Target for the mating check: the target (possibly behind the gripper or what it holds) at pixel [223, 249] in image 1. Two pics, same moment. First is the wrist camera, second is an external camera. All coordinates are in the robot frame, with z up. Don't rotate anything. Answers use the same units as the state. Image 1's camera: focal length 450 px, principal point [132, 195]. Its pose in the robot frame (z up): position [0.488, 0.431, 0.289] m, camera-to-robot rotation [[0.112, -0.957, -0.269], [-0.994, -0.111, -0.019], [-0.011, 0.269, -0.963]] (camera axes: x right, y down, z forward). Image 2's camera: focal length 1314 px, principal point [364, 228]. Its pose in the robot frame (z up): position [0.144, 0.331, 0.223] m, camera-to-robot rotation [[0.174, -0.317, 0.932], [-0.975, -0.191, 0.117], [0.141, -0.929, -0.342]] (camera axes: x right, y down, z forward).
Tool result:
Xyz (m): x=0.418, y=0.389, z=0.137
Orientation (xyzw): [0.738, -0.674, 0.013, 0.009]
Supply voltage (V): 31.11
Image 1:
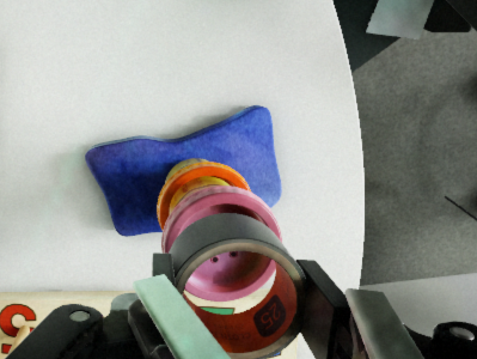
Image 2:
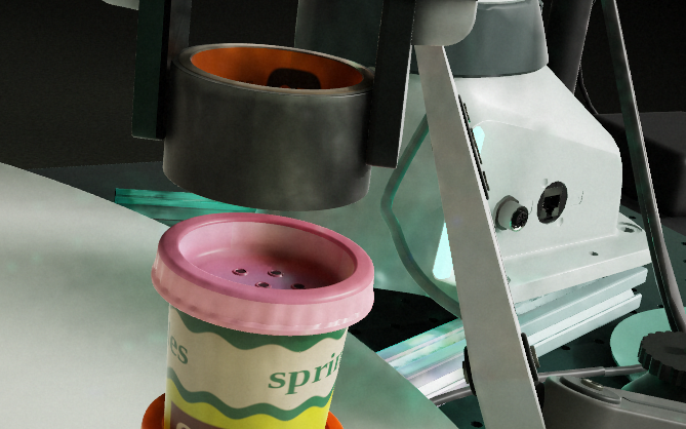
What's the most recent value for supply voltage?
31.11 V
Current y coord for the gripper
0.389 m
